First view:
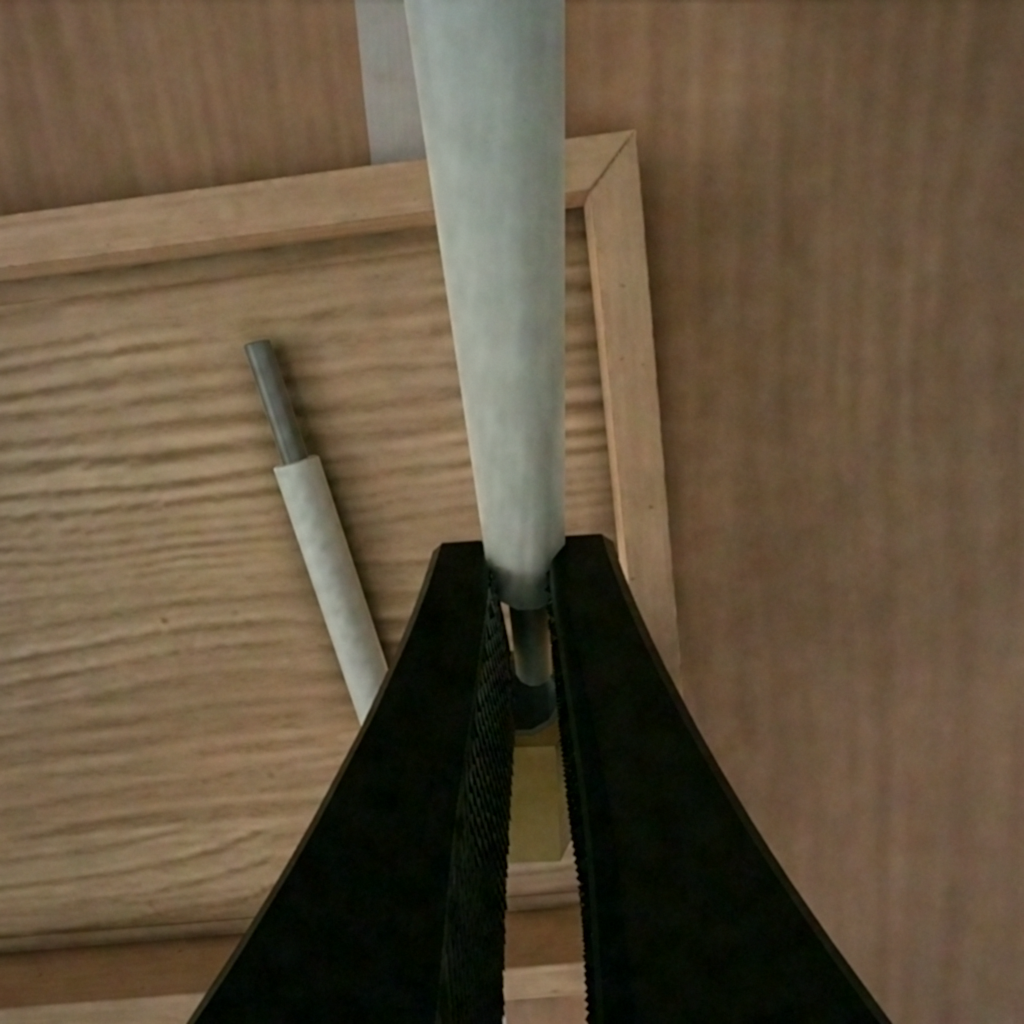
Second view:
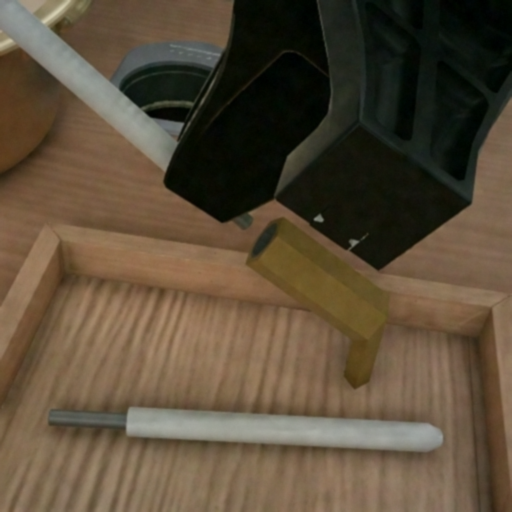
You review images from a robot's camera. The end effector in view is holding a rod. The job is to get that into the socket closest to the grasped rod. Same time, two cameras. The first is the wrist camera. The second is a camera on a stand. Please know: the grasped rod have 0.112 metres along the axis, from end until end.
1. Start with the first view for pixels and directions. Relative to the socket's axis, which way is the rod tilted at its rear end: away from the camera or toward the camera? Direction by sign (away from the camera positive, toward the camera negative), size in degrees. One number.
-6.0
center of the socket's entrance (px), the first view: (521, 696)
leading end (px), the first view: (534, 670)
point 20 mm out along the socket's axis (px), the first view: (512, 608)
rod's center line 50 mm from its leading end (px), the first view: (513, 384)
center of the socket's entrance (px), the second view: (263, 240)
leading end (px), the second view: (248, 224)
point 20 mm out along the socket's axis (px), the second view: (207, 199)
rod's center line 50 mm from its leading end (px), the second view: (110, 103)
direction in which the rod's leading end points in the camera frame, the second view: [0.71, 0.61, 0.34]
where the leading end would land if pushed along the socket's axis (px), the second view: (264, 236)
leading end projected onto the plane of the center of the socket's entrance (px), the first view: (535, 694)
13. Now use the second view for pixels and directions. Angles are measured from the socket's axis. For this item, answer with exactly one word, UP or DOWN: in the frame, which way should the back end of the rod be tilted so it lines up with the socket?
DOWN
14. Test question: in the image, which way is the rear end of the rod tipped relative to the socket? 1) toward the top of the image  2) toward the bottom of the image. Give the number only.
1
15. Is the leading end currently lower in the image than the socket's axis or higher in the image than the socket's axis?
higher
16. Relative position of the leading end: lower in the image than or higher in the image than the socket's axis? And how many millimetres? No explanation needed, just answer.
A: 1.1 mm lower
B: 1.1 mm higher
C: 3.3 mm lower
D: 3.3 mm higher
B
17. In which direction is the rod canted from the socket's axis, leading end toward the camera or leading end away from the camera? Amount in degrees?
away, 3.6°
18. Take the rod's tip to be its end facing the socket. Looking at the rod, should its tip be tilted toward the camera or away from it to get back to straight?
toward
